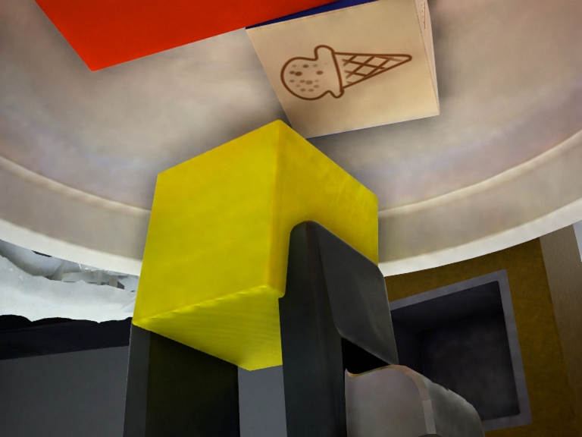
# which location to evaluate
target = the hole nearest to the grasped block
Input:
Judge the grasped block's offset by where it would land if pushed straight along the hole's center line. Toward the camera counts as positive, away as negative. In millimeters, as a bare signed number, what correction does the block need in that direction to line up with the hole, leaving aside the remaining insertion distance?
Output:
2.2
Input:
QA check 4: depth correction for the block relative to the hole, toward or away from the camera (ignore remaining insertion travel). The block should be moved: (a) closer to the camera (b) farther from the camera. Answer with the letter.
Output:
a
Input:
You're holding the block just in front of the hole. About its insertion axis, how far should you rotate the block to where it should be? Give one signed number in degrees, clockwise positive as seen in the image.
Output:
-3.2°
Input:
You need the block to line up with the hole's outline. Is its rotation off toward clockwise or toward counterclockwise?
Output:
It's off toward clockwise.
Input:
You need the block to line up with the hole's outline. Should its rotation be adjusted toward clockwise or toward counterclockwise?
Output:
It should be adjusted toward counterclockwise.
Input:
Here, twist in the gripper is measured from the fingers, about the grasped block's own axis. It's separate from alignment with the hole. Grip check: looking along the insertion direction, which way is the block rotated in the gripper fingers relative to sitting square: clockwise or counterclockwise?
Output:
Clockwise
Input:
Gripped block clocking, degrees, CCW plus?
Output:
-10.7°
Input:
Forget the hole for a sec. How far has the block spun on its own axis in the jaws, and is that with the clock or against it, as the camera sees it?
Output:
10.7 degrees with the clock
